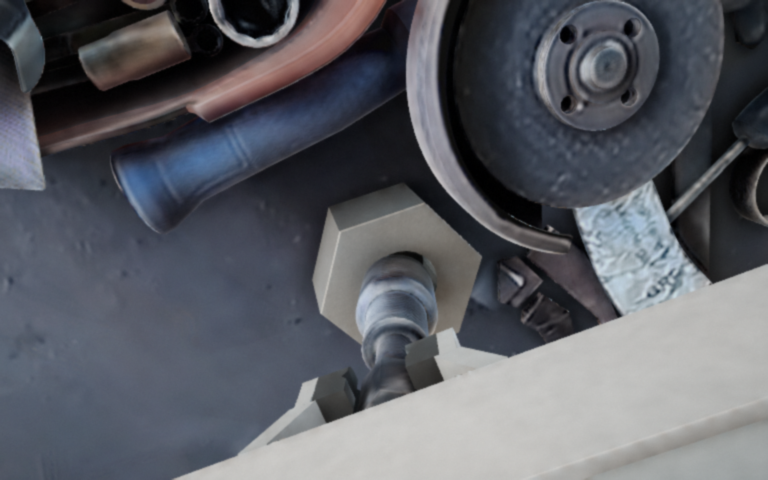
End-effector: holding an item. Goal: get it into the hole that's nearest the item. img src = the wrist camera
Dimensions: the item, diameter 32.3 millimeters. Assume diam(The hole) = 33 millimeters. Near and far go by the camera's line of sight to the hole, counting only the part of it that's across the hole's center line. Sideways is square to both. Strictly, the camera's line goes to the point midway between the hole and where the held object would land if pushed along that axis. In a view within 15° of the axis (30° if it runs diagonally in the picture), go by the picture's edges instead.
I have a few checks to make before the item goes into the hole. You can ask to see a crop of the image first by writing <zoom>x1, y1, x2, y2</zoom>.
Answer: <zoom>250, 140, 580, 470</zoom>
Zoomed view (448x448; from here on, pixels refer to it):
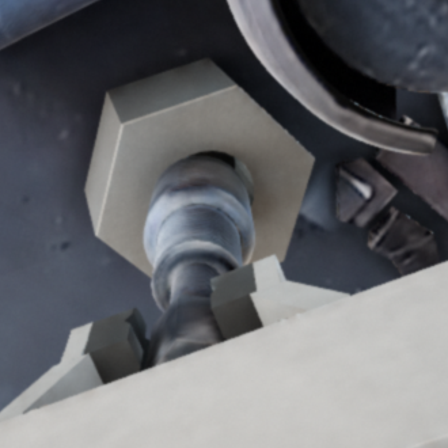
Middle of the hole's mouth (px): (207, 196)
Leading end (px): (200, 201)
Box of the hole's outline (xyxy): [159, 150, 254, 241]
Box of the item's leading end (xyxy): [151, 155, 248, 246]
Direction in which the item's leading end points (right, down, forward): [0.03, -0.24, 0.97]
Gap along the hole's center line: 4 mm
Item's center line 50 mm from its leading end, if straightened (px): (240, 272)
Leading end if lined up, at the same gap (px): (209, 201)
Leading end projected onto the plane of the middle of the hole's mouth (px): (197, 197)
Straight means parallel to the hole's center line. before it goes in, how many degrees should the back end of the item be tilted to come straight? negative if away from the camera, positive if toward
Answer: -11°
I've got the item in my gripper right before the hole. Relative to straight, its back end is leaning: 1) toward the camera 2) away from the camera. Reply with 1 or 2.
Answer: 1
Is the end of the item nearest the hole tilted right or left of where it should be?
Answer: right
